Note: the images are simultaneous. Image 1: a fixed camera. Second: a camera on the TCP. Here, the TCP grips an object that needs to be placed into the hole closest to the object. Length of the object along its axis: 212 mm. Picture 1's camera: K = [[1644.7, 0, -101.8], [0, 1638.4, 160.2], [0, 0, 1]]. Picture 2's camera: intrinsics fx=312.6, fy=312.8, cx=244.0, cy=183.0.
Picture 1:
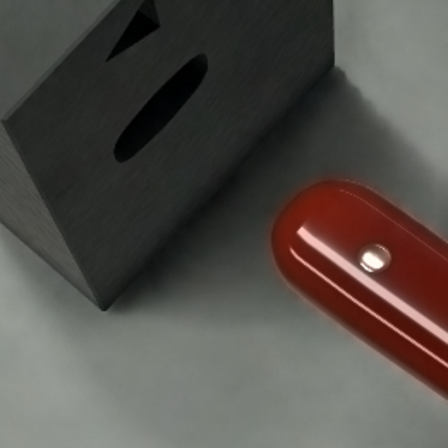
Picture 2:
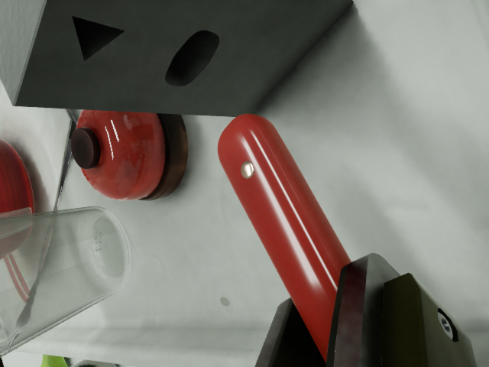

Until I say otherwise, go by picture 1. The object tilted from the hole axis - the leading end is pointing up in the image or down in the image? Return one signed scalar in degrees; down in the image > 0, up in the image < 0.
2

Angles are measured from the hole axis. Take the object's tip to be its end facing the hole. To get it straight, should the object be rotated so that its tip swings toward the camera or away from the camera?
Toward the camera

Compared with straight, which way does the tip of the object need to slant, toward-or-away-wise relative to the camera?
Toward the camera
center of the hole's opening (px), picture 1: (161,108)
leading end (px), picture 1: (287,207)
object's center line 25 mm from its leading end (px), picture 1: (423,305)
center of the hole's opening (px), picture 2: (192,60)
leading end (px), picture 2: (234,123)
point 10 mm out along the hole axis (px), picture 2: (208,84)
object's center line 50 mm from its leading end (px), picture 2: (323,287)
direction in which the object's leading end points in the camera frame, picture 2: [-0.42, -0.83, 0.37]
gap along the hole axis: 25.1 mm
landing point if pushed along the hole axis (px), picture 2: (192,60)
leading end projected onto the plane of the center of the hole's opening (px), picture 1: (161,109)

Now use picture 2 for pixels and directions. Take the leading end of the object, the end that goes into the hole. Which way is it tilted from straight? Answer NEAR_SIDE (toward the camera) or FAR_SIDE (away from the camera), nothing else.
FAR_SIDE

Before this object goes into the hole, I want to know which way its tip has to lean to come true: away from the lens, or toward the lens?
Toward the lens
